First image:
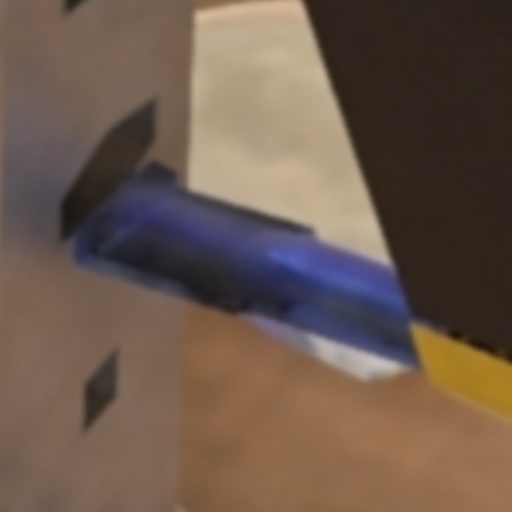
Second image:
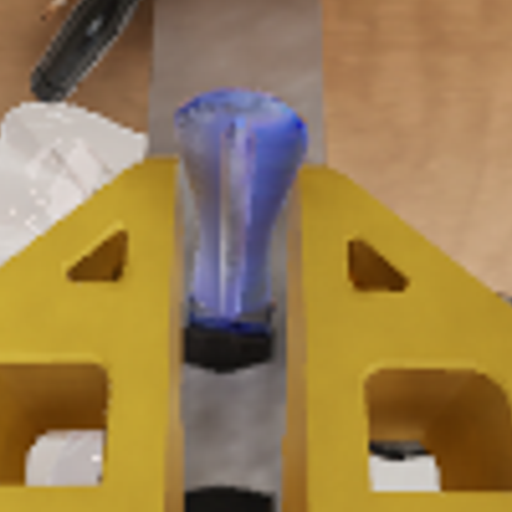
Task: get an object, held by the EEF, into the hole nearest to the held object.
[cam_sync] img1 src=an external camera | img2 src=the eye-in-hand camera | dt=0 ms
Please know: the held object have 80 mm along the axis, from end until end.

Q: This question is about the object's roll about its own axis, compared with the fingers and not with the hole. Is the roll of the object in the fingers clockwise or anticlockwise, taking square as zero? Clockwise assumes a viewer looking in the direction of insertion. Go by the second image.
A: clockwise

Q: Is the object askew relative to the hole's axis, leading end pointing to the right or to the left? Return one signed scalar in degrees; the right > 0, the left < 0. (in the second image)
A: 0

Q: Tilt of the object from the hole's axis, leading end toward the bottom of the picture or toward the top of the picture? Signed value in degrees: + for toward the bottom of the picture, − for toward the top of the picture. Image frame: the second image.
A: -3

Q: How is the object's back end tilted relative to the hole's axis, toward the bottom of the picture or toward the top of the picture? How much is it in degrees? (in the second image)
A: 3 deg down

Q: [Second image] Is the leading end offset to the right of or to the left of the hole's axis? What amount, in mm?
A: 0.8 mm right

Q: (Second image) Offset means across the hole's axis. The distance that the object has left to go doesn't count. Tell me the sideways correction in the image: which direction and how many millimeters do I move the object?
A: Left, 0.8 mm

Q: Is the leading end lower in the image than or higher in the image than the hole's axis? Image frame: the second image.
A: higher

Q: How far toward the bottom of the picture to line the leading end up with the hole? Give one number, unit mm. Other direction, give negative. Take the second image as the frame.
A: 2.9
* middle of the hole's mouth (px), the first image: [107, 168]
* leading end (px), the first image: [111, 211]
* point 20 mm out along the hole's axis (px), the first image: [356, 266]
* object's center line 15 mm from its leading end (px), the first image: [297, 275]
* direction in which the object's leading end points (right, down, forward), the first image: [-0.86, -0.28, 0.42]
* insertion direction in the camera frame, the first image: [-0.86, -0.32, 0.39]
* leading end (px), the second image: [229, 323]
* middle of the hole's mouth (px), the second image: [223, 347]
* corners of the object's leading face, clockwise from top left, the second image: [191, 307], [271, 318], [268, 340], [187, 329]
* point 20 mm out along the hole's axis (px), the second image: [224, 307]
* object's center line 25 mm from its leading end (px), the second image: [232, 282]
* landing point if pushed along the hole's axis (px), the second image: [229, 325]
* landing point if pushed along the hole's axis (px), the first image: [100, 207]
